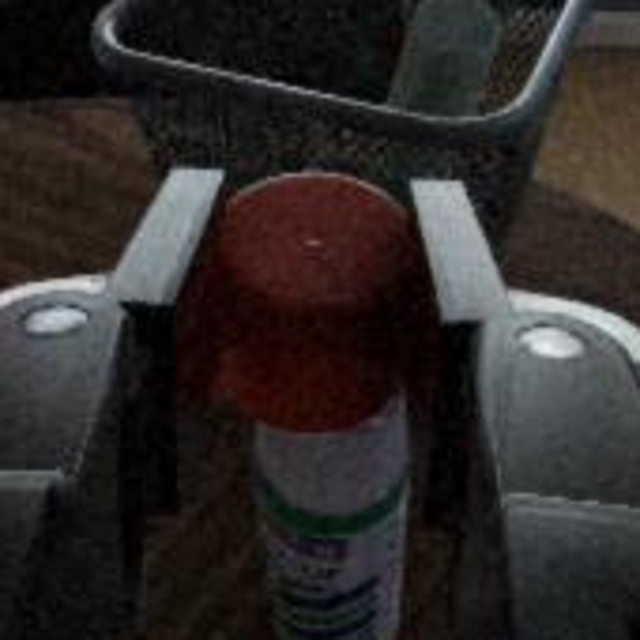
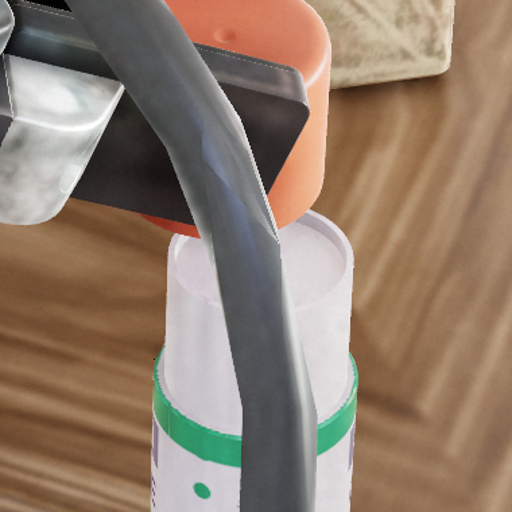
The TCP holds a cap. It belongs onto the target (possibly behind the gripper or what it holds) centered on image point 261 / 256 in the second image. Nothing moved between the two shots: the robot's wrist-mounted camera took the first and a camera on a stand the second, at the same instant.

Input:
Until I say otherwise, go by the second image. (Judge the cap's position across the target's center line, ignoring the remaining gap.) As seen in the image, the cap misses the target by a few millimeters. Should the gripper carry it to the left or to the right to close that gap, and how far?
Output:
To the right, 5.8 mm

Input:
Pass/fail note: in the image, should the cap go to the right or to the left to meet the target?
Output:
To the right

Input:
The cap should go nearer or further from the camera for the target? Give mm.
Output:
Nearer, 1.3 mm.

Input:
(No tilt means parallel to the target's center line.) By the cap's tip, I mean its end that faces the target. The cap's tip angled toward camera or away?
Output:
away

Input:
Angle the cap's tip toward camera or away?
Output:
toward

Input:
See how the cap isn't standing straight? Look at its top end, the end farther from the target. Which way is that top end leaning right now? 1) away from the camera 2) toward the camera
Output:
2
